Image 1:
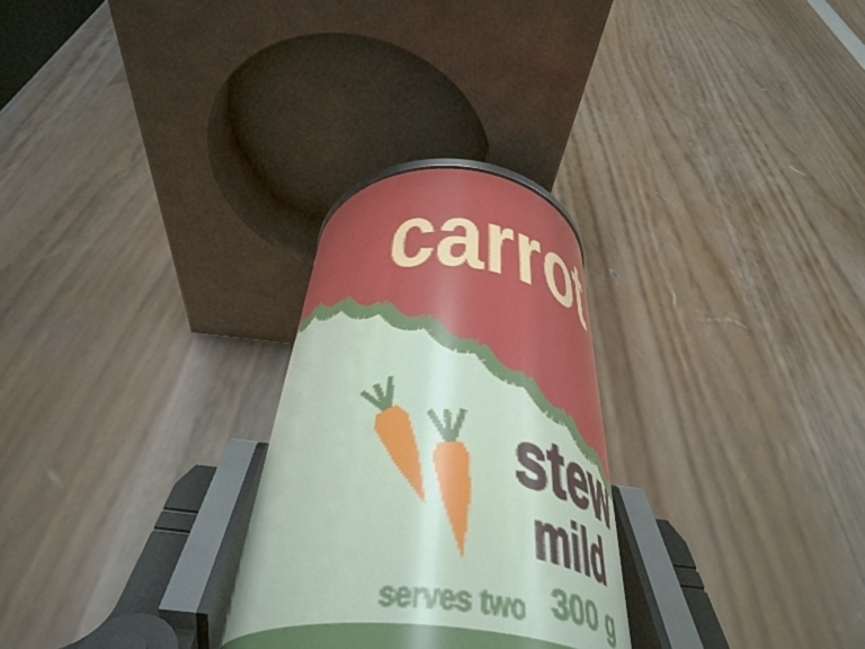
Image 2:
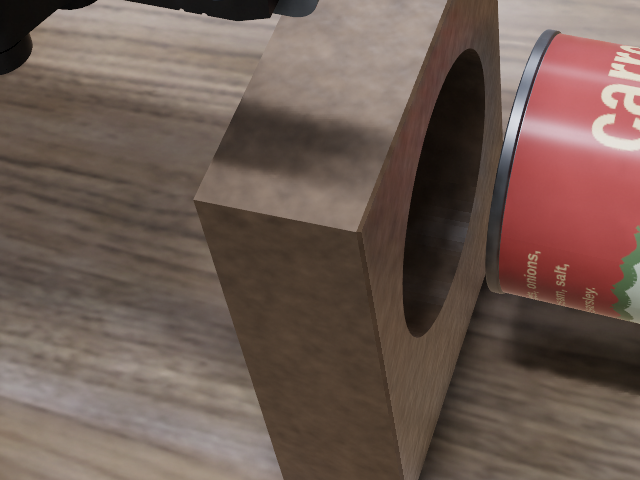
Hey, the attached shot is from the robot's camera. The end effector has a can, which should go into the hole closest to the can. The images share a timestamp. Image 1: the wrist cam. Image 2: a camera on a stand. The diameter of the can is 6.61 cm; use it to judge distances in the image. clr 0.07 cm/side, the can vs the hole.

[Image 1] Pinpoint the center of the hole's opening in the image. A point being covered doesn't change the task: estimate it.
(350, 173)
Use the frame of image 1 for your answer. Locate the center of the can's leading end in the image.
(448, 267)
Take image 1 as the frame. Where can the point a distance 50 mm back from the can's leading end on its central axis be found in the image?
(438, 443)
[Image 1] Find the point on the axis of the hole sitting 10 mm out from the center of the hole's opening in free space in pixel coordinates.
(345, 199)
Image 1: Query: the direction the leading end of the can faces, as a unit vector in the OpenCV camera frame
[0.06, -0.77, 0.64]
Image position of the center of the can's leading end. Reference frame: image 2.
(520, 161)
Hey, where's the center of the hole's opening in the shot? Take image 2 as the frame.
(446, 194)
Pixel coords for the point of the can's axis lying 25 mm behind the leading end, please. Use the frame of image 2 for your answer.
(621, 182)
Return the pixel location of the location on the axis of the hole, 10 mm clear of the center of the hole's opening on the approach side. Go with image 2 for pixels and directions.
(488, 202)
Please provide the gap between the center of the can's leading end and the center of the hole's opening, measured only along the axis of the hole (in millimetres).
10.5 mm
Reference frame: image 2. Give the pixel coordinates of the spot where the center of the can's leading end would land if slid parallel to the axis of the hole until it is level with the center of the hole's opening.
(479, 154)
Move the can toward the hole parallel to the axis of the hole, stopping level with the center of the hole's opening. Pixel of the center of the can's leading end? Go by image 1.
(449, 239)
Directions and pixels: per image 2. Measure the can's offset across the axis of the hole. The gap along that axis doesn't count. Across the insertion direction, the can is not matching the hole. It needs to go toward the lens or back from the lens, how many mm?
Toward the lens, 29.5 mm.
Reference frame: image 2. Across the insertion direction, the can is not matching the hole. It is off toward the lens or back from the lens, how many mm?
Back from the lens, 29.5 mm.
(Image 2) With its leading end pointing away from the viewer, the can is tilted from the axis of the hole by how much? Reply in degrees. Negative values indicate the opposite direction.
-1
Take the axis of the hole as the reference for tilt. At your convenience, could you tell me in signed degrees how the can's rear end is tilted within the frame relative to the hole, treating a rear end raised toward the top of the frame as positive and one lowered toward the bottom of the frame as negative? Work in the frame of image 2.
-2°
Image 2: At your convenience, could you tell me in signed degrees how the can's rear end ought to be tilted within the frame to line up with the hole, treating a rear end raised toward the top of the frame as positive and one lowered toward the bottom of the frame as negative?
+2°
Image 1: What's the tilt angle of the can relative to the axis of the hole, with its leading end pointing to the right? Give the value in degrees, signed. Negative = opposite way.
1
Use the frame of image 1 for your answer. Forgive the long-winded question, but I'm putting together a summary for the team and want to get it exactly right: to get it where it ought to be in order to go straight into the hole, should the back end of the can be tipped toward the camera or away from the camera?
Toward
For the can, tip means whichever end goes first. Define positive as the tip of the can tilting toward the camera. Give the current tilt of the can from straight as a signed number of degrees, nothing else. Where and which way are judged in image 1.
2
